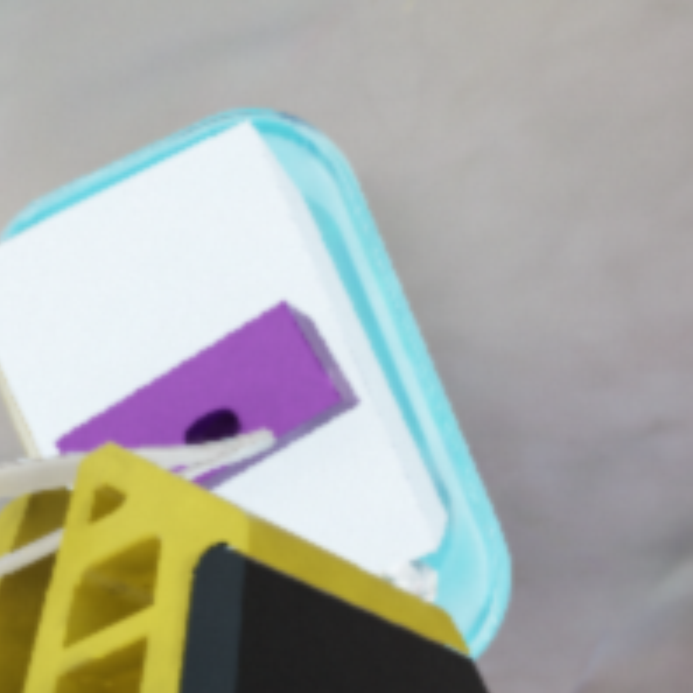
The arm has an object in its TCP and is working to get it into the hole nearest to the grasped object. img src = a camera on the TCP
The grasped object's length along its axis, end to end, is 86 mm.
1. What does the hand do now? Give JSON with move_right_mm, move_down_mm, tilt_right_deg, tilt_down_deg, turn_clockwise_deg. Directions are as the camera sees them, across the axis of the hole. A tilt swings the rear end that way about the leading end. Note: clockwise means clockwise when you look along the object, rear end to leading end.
{"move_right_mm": -13.0, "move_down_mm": -0.9, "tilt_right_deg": 18, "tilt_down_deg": -7, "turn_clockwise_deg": 0}
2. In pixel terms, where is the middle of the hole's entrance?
[212, 432]
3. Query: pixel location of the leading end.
[264, 440]
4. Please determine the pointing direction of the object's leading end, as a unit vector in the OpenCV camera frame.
[0.54, -0.14, 0.83]
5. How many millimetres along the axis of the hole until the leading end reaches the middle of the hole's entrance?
Unclear from nearly end-on: roughly 9 to 31 mm. A side view would help.
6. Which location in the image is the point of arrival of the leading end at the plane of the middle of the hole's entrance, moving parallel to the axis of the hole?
[291, 437]
